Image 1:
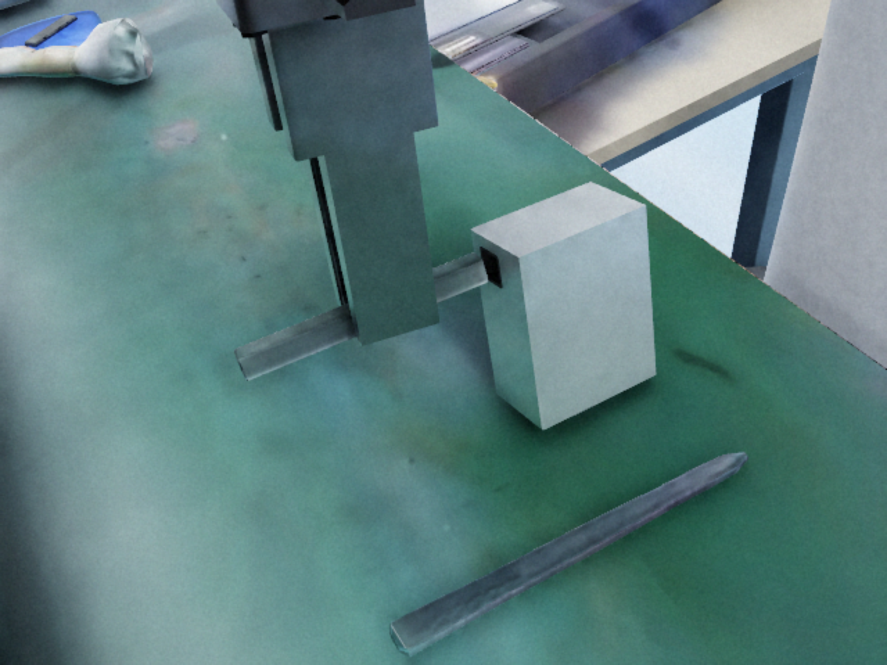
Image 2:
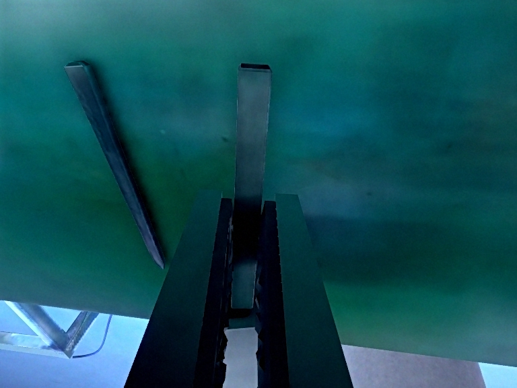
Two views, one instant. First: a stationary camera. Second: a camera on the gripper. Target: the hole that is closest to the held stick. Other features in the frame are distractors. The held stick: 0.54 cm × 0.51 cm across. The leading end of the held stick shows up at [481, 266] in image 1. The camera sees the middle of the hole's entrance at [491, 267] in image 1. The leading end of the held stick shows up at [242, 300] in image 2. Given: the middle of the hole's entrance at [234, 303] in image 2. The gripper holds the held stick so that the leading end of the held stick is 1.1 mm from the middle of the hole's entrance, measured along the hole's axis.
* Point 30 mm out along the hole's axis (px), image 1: [358, 321]
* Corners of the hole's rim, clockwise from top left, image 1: [481, 249], [496, 258], [500, 285], [485, 275]
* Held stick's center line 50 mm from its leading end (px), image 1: [249, 361]
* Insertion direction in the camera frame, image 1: [0.86, -0.37, 0.36]
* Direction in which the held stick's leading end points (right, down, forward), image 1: [0.91, -0.38, 0.16]
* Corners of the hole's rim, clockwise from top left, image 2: [223, 294], [247, 292], [246, 314], [222, 316]
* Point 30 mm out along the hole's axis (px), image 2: [209, 206]
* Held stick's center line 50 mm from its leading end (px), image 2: [254, 79]
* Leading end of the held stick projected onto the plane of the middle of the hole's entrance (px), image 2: [242, 302]
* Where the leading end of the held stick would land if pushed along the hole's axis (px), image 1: [486, 264]
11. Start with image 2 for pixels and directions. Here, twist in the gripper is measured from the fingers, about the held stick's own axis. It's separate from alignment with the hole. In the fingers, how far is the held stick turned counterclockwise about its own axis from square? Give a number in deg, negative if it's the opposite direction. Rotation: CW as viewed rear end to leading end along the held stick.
2
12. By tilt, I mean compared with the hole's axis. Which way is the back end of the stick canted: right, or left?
It's canted right.
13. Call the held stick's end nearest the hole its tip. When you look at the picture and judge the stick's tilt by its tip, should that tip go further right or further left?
The tip should go further right.
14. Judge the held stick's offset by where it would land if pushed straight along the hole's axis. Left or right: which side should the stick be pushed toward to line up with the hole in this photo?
left
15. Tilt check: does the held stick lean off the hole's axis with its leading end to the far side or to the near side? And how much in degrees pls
Near side, 3 deg
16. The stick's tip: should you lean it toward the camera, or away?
away
